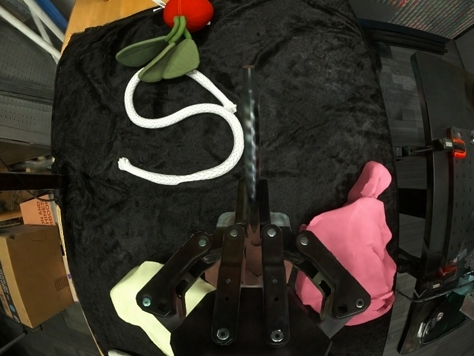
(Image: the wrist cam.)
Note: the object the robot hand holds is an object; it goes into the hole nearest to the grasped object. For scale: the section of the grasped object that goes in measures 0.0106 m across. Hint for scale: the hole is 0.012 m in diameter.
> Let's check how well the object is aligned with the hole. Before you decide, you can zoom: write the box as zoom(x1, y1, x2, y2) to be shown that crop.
zoom(220, 160, 320, 260)
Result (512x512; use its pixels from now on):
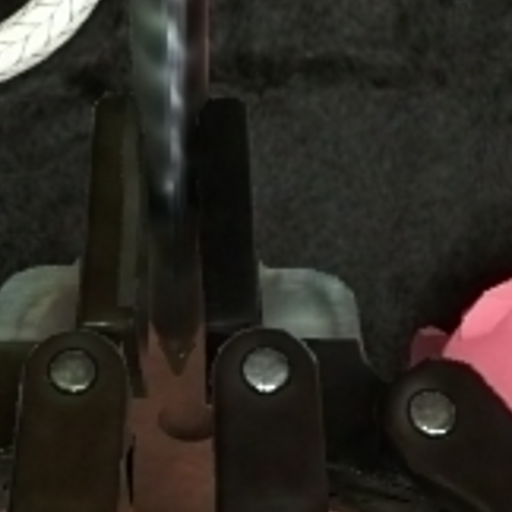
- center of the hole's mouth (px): (189, 421)
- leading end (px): (177, 371)
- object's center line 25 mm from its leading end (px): (176, 286)
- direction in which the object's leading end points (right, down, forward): [0.07, 0.73, 0.68]
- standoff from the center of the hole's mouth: 14.5 mm
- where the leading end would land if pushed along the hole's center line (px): (171, 433)
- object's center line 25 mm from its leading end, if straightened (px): (190, 251)

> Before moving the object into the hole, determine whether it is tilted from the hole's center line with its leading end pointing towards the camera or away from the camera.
away

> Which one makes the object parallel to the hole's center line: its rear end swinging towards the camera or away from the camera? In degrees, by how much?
21° away

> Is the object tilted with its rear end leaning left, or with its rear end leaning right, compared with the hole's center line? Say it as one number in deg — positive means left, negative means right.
4

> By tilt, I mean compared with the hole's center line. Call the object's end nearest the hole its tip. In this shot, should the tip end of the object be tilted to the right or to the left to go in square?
It should be tilted to the left.

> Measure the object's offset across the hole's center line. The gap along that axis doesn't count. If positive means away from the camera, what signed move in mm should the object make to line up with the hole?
+4.1 mm

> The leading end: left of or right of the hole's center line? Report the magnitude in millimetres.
3.1 mm left

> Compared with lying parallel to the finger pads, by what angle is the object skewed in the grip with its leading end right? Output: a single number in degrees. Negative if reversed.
-1
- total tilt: 21°
